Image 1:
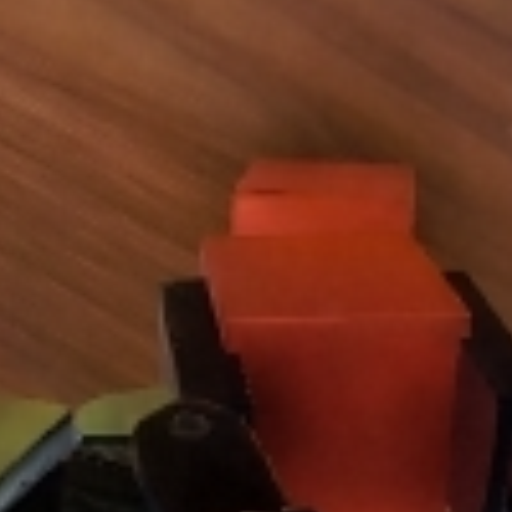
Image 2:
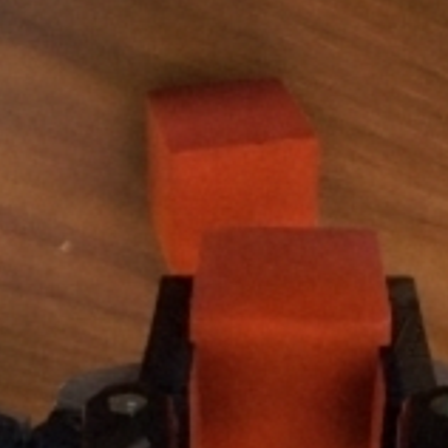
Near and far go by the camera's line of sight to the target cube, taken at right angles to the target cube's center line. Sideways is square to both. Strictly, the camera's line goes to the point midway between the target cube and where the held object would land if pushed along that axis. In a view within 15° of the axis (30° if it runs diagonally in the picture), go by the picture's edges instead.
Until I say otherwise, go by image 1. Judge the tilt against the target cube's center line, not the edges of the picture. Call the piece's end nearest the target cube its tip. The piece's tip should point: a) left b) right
b
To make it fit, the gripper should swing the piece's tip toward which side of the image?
Right
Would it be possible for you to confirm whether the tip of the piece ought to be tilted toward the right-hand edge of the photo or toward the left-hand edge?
It ought to be tilted toward the right-hand edge.
